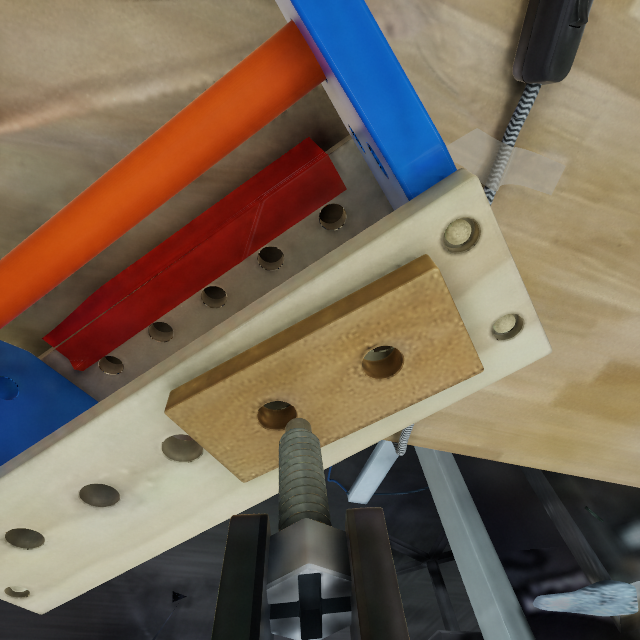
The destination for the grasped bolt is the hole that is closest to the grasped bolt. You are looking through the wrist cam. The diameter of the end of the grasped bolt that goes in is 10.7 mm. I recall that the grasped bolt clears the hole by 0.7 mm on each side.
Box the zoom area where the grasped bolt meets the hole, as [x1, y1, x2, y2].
[160, 340, 430, 610]
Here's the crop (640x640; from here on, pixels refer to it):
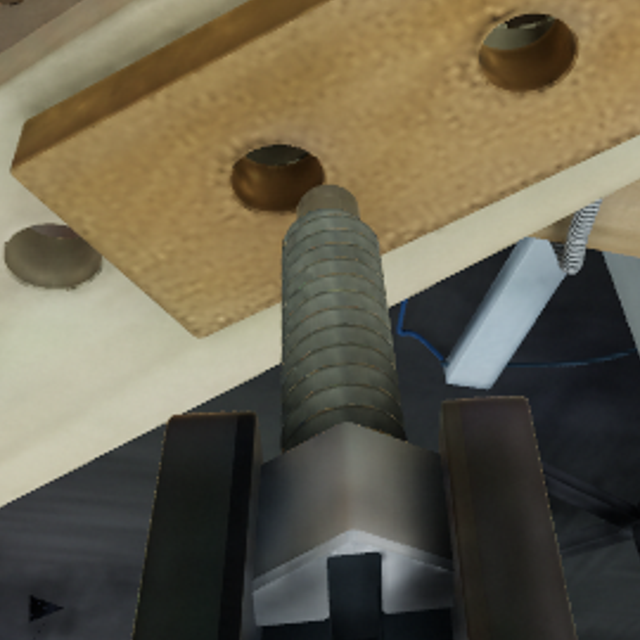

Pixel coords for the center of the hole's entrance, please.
[277, 181]

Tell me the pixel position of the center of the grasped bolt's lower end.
[327, 208]

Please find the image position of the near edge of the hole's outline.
[275, 146]

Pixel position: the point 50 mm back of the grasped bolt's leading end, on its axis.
[355, 618]

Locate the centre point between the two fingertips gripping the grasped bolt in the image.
[352, 485]

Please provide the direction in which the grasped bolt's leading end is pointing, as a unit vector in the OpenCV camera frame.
[-0.09, -0.36, 0.93]

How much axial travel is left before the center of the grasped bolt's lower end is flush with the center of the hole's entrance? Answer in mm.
10.7 mm

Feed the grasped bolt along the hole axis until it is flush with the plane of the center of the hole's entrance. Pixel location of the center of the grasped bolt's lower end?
[322, 145]

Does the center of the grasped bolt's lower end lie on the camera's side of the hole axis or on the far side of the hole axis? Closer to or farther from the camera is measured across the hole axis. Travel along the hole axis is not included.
Camera's side

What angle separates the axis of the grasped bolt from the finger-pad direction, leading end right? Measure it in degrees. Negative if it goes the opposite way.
-2

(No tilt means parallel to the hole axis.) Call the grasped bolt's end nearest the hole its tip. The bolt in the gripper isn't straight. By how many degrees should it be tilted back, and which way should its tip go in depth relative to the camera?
11°, tip toward the camera

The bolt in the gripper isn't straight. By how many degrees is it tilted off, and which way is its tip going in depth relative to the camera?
11°, tip away from the camera
